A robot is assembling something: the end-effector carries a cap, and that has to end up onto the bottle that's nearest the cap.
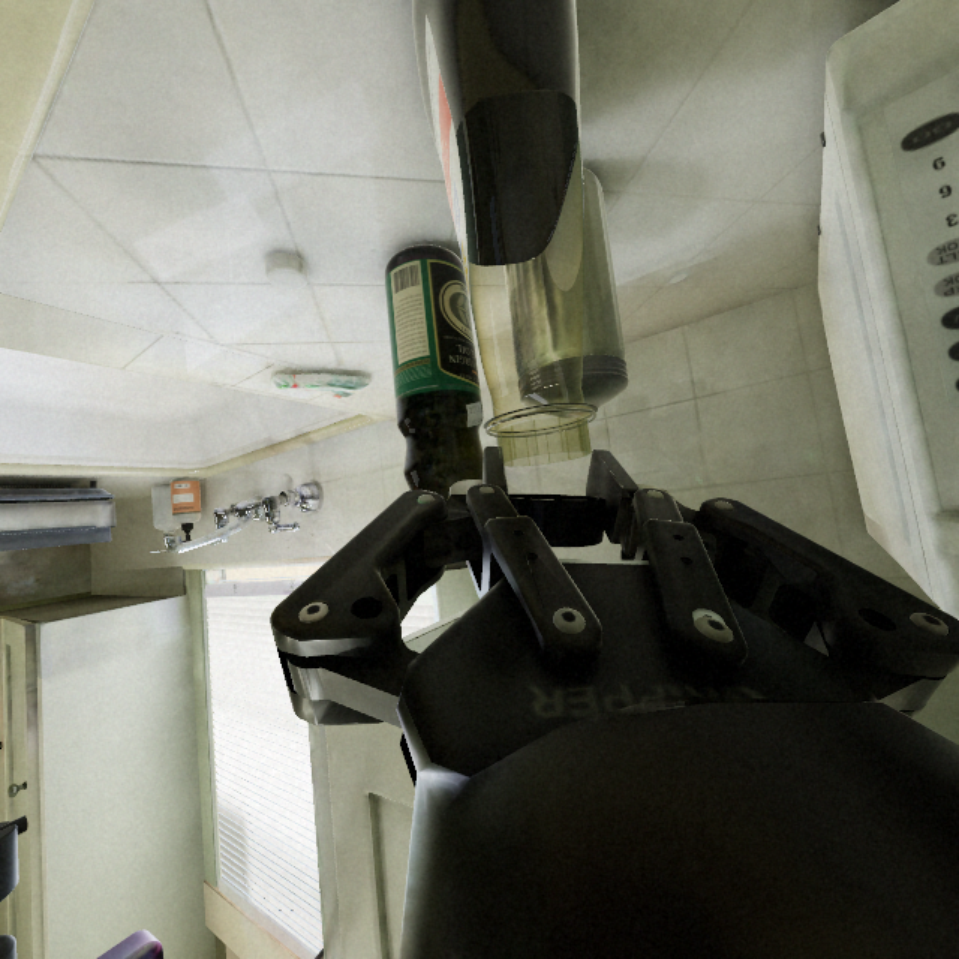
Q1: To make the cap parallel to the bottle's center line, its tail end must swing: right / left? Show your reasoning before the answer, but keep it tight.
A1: Leading end at [550, 496]
10 mm back along its center line: [549, 522]
If it were straight, that would be at [553, 522]
The difference has a component of 4.3 px left
At about 2.67 px/mm, that's 4.3 / 2.67 = 1.6 mm
Its tail end leans asin(1.6 / 10) = 9° that way, so its leading end points right
Answer: right
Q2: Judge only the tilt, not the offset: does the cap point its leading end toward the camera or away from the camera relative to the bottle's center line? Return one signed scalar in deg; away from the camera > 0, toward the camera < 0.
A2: -5
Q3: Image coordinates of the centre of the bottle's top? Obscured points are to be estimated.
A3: [544, 459]
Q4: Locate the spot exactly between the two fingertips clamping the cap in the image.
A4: [543, 467]
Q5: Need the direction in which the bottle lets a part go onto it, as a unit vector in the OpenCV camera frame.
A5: [-0.12, -0.99, 0.09]
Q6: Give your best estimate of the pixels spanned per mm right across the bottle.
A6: 2.6
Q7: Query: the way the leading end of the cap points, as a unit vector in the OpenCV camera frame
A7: [0.03, -1.00, -0.02]
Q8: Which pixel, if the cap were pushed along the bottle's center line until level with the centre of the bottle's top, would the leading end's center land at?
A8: [545, 459]
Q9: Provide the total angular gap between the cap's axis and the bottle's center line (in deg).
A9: 10°
